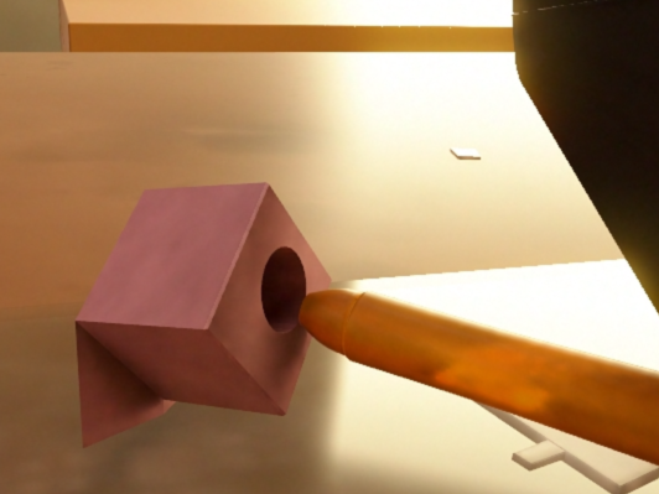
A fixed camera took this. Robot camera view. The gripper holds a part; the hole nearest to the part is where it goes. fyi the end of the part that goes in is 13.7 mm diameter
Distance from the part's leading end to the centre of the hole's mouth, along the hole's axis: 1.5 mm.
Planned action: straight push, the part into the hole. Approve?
Not yet. Swing the part's back end 13 deg up in the image and 6 deg toward the camera, pivoting on its leading end. Shift the part 3 mm up in the image and 6 mm toward the camera. Then slide it straight in.
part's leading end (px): [306, 308]
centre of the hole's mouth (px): [284, 290]
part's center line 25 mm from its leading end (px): [428, 346]
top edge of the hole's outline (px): [286, 246]
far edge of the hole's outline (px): [306, 291]
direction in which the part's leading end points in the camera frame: [-0.85, -0.23, 0.47]
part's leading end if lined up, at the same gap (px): [291, 290]
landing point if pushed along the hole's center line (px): [299, 308]
